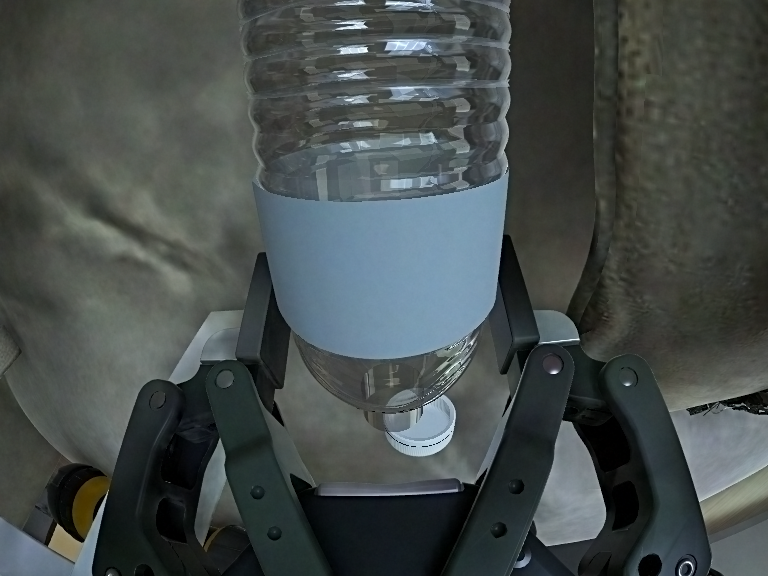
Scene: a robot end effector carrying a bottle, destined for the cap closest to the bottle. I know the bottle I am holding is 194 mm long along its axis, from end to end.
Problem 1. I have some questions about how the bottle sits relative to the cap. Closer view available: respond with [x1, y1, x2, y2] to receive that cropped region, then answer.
[160, 200, 450, 490]
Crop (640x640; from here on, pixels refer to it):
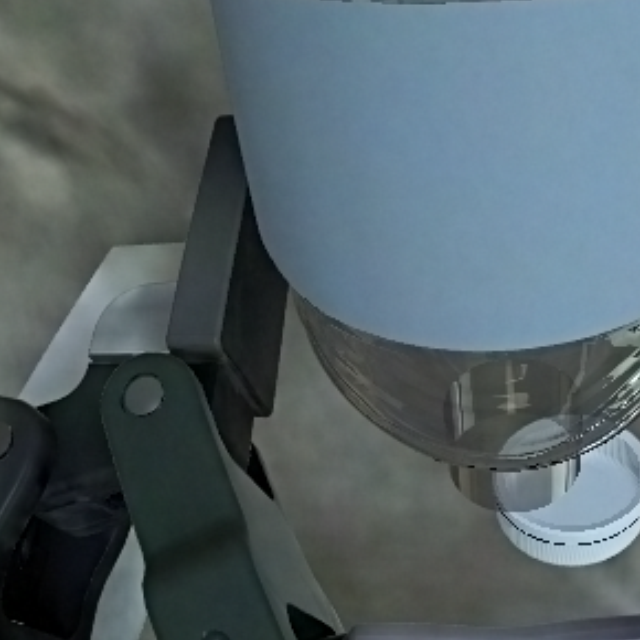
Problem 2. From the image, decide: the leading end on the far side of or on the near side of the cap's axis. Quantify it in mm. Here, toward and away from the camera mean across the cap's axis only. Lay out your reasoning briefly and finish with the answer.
Leading end at (514, 461), cap at (572, 470)
Gap along the axis ≈ 1.2 mm
Pushed straight in, it lands at (515, 465)
Its miss has a component of 5.9 px to the far side
Scale that way ≈ 4.32 px/mm
Offset = 5.9 / 4.32 = 1.4 mm
Final answer: far side, 1.4 mm
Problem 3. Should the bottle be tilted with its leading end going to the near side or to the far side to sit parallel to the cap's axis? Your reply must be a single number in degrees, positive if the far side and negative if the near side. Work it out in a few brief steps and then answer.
If it were straight, the bottle would be seen about 40° from end-on
It's seen about 40° from end-on
Its back end leans 40 - 40 = 0°
Final answer: 0
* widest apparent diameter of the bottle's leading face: 132 px
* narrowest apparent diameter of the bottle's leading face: 99 px
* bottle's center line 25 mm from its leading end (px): (509, 357)
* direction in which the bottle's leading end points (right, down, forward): [0.05, 0.85, 0.53]
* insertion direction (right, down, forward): [0.05, 0.85, 0.53]
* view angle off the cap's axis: 40°
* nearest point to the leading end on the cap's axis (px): (572, 465)
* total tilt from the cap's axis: 0°
